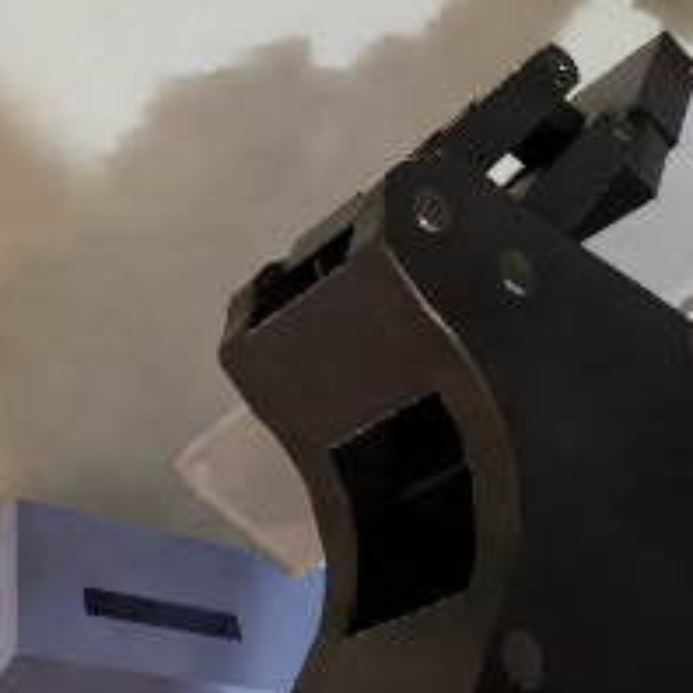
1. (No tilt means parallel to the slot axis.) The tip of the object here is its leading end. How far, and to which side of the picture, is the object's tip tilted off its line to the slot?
15° to the left
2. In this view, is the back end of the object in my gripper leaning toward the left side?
No
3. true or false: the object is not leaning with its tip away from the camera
false
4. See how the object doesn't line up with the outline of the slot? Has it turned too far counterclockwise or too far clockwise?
clockwise
